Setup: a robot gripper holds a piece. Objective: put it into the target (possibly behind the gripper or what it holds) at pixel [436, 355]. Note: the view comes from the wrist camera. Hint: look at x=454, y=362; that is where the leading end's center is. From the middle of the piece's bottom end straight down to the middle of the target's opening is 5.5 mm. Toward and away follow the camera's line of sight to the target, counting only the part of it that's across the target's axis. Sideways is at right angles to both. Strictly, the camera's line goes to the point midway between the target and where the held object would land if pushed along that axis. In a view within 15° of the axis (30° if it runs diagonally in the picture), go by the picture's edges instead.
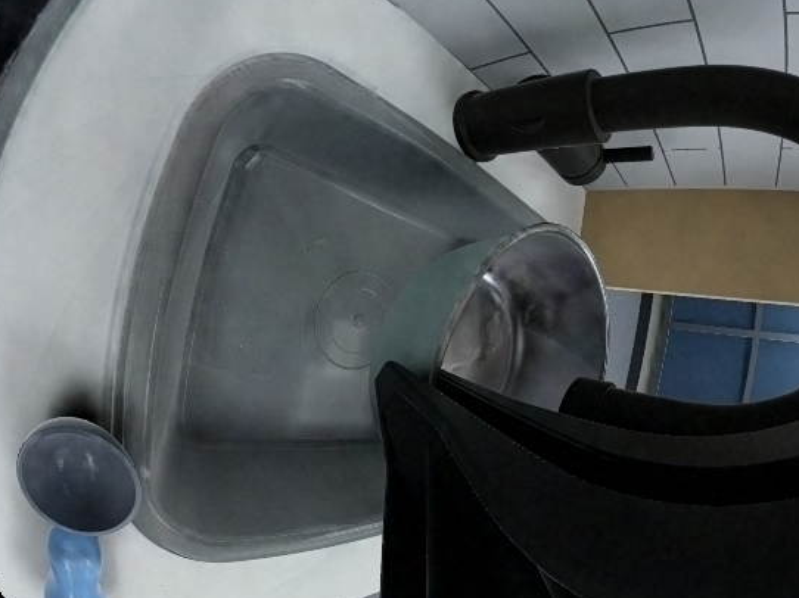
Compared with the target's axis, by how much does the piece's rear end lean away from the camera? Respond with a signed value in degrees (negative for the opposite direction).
-3.5

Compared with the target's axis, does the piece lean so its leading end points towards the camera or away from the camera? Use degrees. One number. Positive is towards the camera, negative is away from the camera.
-3.5

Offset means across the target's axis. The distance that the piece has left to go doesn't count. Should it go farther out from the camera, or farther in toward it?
Farther in toward the camera, 7 mm.

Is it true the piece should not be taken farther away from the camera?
Yes

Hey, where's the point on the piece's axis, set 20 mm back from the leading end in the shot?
x=489, y=372

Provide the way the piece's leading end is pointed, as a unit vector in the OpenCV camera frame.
[-0.70, -0.04, 0.71]

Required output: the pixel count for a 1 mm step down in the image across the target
2.3

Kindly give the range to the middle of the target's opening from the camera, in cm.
16.9 cm

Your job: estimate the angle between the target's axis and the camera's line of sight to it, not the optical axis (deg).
48.2

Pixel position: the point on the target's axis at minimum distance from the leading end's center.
x=445, y=357

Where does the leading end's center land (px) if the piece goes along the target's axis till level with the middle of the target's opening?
x=445, y=360

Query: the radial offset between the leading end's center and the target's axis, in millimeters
7
